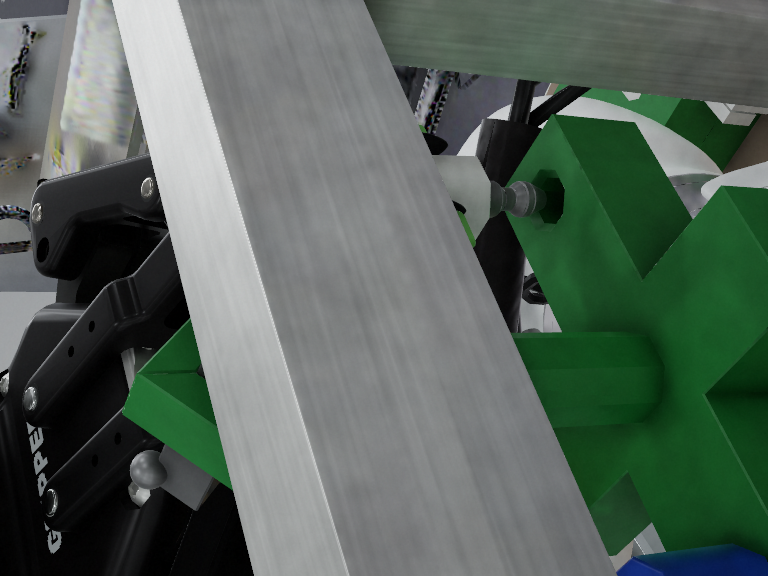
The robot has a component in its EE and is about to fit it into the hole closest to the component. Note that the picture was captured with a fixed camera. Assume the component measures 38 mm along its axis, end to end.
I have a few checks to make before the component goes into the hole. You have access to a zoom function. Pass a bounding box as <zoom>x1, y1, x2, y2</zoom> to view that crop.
<zoom>400, 80, 590, 270</zoom>
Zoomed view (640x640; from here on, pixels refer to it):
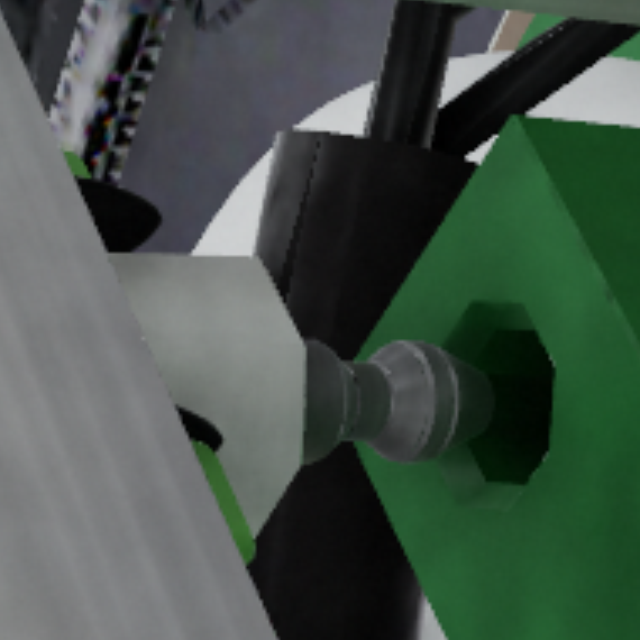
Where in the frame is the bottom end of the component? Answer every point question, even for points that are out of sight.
[478, 402]
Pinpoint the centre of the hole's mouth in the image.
[489, 405]
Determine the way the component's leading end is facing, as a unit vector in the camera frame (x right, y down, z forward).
[0.88, -0.03, 0.48]
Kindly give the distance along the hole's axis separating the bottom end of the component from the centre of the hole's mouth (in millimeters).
1 mm
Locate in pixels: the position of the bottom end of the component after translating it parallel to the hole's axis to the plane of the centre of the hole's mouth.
[489, 403]
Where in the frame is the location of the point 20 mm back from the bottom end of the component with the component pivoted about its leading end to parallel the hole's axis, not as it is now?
[183, 385]
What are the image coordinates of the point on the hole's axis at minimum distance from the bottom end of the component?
[478, 404]
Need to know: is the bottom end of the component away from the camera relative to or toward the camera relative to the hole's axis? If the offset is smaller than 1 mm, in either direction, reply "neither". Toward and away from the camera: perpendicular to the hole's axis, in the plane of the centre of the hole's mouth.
neither
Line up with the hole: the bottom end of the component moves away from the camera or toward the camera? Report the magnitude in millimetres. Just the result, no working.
0 mm
